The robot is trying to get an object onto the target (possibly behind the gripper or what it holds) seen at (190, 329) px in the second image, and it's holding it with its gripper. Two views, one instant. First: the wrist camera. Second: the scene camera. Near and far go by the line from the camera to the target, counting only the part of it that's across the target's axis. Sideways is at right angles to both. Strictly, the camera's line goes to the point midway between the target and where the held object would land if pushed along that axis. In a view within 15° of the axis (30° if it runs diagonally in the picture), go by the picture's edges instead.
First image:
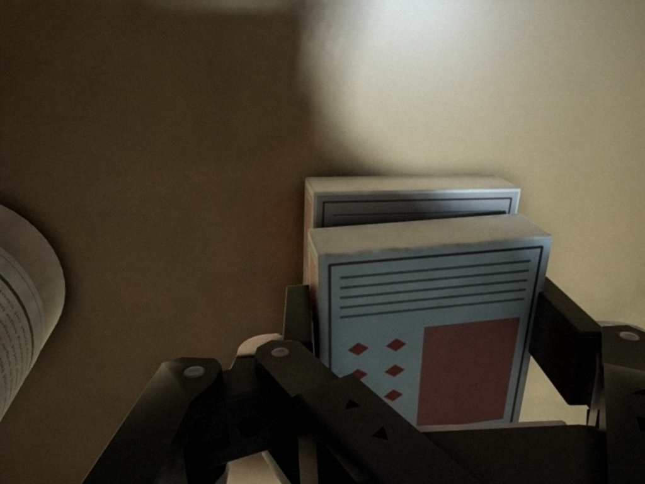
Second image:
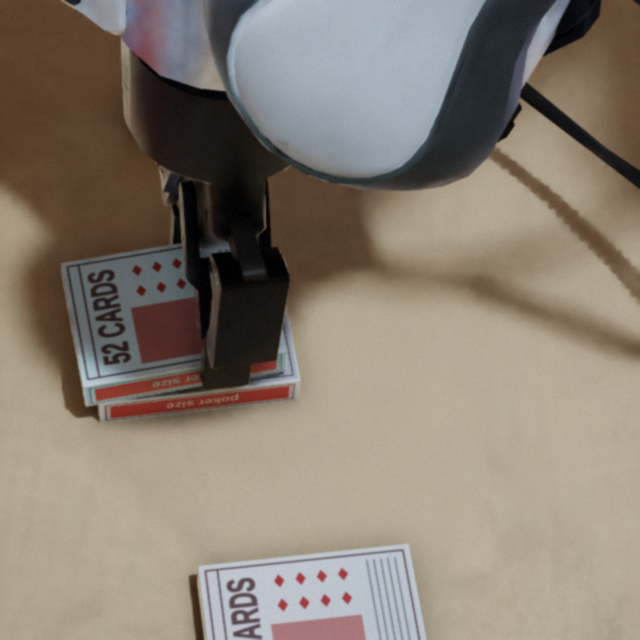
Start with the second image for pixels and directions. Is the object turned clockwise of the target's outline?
No.
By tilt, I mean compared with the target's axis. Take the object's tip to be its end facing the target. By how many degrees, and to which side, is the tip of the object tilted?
2° to the right
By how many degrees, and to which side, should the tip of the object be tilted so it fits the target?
2° to the left
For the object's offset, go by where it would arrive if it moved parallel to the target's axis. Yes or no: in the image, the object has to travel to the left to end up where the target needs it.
No
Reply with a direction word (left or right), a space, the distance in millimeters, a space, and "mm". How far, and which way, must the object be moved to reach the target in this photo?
right 7 mm
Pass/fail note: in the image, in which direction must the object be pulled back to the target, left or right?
Right
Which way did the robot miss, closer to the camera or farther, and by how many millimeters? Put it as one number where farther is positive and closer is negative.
-1 mm
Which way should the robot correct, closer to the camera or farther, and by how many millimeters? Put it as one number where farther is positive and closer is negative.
+1 mm
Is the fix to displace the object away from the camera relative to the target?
Yes
